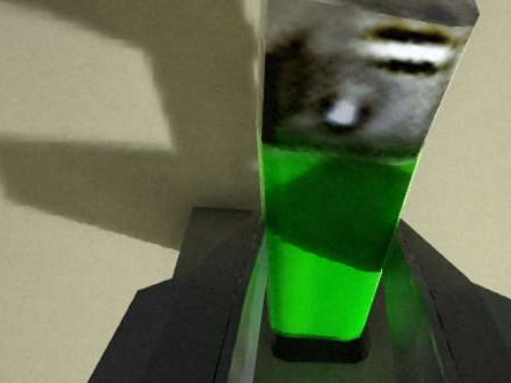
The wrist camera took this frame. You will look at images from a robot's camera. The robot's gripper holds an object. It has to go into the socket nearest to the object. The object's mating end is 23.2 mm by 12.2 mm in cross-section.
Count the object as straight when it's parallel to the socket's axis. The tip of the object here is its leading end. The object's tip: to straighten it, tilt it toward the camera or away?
Toward, by 10°.
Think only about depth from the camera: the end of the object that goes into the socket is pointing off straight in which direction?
Away from the camera
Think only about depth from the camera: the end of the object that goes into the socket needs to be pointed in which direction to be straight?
Toward the camera
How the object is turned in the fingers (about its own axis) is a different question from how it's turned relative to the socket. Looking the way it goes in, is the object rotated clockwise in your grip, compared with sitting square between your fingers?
Yes
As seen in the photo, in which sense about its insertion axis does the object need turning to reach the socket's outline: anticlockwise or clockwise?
anticlockwise
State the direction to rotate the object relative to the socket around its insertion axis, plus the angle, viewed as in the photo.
counterclockwise, 3°
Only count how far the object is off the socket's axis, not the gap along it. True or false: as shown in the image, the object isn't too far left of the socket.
False
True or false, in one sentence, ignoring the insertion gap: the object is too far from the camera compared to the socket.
True, it is too far from the camera.
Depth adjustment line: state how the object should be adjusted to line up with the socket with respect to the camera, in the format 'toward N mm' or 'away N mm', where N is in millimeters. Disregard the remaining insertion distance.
toward 0.7 mm
